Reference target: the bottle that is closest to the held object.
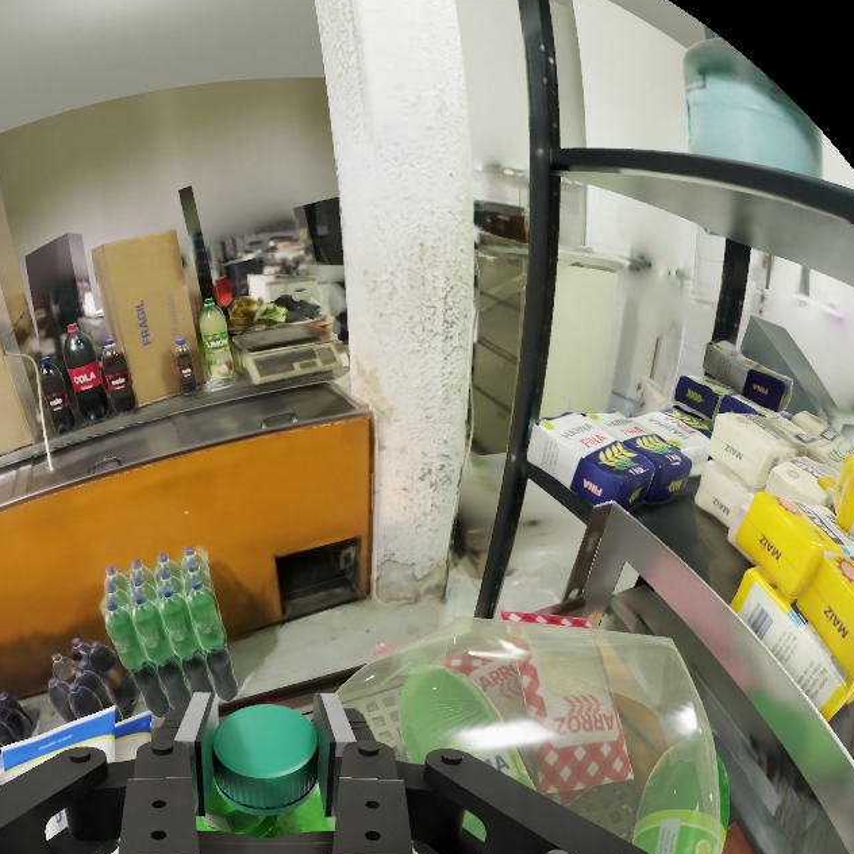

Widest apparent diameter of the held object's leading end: 103 px
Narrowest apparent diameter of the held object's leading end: 77 px
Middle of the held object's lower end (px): (266, 774)
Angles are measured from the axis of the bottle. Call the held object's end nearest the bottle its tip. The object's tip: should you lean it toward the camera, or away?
away
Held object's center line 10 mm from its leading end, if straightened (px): (262, 758)
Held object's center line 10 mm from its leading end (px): (265, 752)
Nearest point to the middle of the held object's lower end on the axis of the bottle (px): (222, 772)
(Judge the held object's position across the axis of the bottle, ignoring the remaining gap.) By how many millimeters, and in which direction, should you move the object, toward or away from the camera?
5.5 mm away from the camera
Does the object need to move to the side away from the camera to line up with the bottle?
Yes
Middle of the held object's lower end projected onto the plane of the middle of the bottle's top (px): (268, 783)
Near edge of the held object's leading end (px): (283, 813)
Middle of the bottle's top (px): (225, 781)
